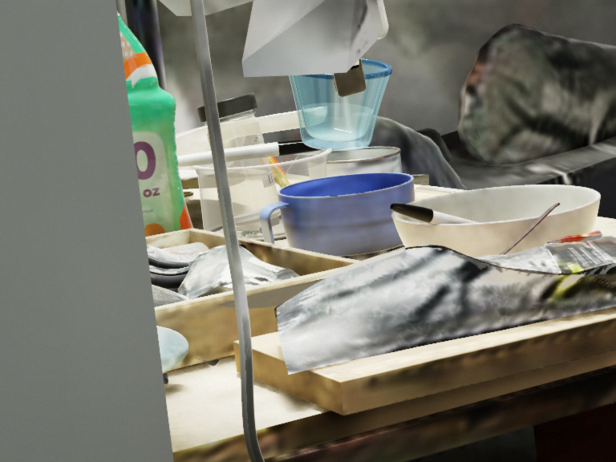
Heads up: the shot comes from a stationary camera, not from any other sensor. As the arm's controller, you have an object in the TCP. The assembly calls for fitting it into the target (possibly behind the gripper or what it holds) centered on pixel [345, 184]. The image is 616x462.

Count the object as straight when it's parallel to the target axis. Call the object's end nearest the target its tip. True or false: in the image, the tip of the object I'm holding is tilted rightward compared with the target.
False

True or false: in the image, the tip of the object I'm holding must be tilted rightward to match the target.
True

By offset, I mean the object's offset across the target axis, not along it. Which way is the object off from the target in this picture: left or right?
left

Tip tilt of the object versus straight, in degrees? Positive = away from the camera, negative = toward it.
+5°

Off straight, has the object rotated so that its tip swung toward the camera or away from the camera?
Away from the camera

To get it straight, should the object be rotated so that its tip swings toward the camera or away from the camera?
Toward the camera
